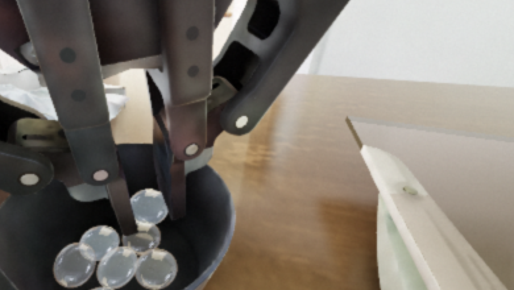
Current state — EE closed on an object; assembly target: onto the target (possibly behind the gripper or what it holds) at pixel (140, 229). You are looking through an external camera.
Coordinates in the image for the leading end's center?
[149, 211]
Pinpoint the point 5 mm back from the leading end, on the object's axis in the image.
[147, 204]
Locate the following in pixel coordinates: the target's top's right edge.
[152, 228]
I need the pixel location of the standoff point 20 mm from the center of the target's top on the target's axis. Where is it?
[137, 199]
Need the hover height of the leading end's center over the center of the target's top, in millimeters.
10.6
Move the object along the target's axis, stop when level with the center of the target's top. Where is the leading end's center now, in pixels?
[150, 226]
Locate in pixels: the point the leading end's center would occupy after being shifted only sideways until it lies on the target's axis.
[138, 214]
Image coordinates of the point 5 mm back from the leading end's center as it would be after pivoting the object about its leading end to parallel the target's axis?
[148, 203]
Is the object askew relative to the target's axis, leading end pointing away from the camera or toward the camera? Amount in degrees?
10° away
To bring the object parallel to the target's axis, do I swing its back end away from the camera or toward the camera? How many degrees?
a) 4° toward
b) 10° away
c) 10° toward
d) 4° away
b
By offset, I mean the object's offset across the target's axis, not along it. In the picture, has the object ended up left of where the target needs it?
No
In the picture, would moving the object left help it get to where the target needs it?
Yes
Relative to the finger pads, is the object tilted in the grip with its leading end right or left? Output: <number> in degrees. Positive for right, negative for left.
0
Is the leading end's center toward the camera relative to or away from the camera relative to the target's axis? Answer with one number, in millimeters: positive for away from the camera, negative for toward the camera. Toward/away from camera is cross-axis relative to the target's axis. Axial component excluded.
1.0
